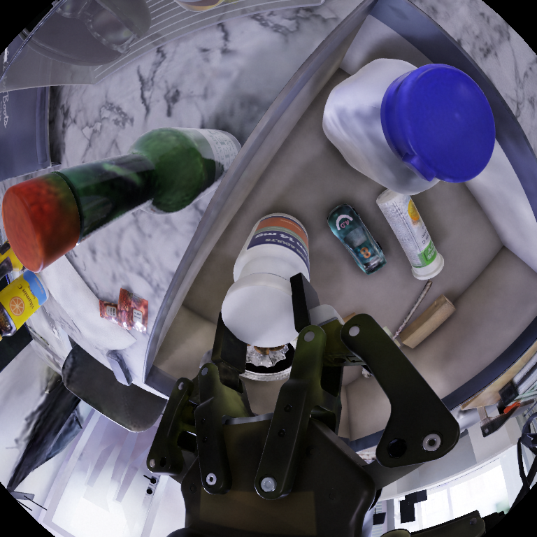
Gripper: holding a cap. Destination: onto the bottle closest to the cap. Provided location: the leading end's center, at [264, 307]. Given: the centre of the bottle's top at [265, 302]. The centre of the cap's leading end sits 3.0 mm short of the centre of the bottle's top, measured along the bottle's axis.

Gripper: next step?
Shift the cap 1.7 mm nearer to the camera. Then push it straight on.
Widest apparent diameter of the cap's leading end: 80 px
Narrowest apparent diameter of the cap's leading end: 62 px
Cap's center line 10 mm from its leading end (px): [262, 319]
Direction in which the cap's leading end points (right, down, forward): [0.11, -0.49, 0.86]
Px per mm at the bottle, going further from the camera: 1.3
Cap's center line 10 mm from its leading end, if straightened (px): [262, 319]
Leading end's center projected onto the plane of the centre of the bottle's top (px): [265, 304]
